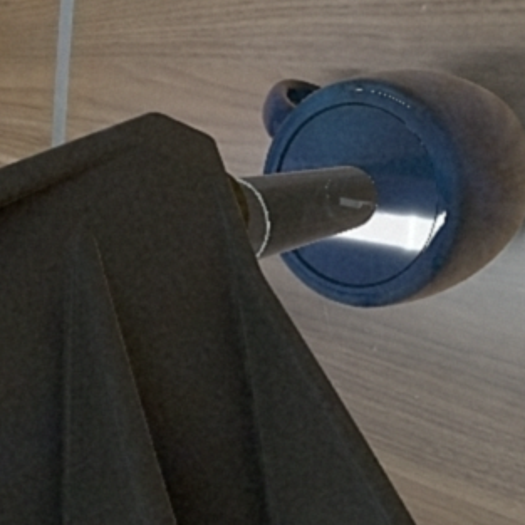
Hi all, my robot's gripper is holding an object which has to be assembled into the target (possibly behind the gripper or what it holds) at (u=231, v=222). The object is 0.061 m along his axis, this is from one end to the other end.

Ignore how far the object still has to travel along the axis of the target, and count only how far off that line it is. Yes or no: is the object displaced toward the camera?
Yes
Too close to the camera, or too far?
Too close.
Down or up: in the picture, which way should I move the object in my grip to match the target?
down
